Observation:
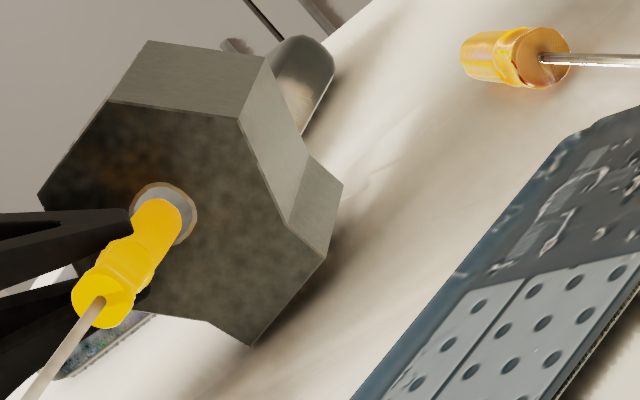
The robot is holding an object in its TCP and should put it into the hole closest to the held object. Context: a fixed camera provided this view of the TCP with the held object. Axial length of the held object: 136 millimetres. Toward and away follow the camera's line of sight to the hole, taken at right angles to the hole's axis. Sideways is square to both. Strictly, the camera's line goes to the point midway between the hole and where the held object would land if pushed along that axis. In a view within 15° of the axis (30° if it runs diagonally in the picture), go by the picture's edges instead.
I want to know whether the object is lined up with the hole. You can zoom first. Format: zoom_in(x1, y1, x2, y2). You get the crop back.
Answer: zoom_in(80, 150, 240, 310)
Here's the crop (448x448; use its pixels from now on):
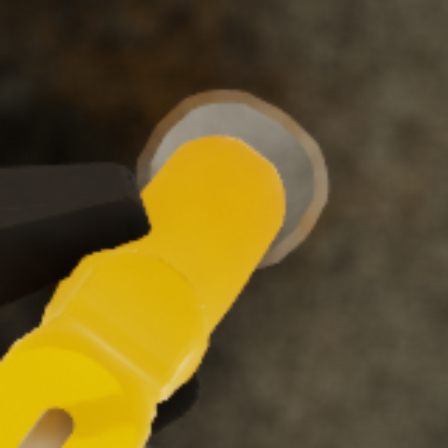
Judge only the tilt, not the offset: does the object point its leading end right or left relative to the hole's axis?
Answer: right
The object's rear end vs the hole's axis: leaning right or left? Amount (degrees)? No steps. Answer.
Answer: left, 4°
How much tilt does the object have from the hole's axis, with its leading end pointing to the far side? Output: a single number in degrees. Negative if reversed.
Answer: 0
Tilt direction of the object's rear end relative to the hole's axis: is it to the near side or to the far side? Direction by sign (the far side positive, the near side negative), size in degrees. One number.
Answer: 0
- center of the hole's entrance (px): [232, 180]
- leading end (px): [226, 190]
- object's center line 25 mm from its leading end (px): [149, 297]
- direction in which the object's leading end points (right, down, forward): [0.16, -0.33, 0.93]
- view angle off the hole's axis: 24°
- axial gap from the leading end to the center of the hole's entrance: 1.8 mm
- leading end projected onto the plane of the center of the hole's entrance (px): [230, 182]
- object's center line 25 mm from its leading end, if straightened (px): [168, 308]
